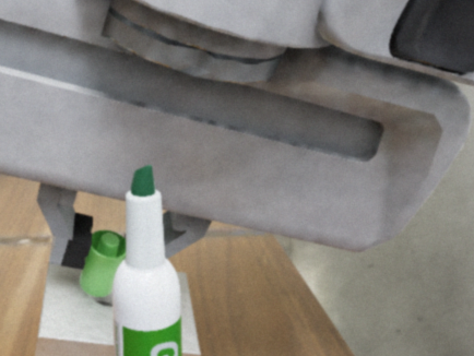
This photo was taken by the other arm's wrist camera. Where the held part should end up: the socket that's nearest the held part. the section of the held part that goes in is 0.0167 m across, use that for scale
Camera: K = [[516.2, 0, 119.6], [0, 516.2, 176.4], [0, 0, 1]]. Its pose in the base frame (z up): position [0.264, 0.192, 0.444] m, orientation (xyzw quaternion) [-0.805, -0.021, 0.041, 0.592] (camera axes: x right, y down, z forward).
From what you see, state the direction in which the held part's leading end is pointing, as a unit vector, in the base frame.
[-0.30, 0.27, -0.91]
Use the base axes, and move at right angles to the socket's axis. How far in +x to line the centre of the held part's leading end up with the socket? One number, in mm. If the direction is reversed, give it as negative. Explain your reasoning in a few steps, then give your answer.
Move right ≈ 5.7 mm, along [0.97, 0.00, -0.25]
Move away from the camera ≈ 1.2 mm, along [0.06, 0.97, 0.23]
x: 5.7 × 0.97 + 1.2 × 0.06 = 5.6 mm
Answer: 5.6
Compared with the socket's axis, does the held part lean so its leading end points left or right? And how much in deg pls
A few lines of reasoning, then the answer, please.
Leading end at [96, 283]
20 mm back along its center line: [106, 251]
If it were straight, that would be at [104, 249]
The difference has a component of 2.9 px right
At about 2.39 px/mm, that's 2.9 / 2.39 = 1.2 mm
Its tail end leans asin(1.2 / 20) = 3° that way, so its leading end points left
Answer: 3 degrees left
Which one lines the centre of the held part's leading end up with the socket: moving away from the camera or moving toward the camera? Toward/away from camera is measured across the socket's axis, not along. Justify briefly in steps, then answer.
Leading end at [96, 283], socket at [108, 290]
Gap along the axis ≈ 3.8 mm
Pushed straight in, it lands at [95, 289]
Its miss has a component of 1.9 px toward the camera
Scale that way ≈ 1.61 px/mm
Offset = 1.9 / 1.61 = 1.2 mm
Answer: away
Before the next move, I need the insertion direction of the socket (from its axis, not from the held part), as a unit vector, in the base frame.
[-0.24, 0.24, -0.94]
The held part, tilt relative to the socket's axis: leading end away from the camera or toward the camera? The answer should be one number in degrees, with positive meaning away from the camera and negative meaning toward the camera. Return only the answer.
2
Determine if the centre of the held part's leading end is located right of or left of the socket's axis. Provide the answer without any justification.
left
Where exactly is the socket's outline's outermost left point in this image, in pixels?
[88, 286]
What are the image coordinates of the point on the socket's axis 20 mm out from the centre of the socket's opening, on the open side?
[116, 257]
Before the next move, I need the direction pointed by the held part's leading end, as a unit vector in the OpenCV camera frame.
[-0.24, 0.80, 0.56]
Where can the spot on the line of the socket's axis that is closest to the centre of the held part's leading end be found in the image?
[109, 284]
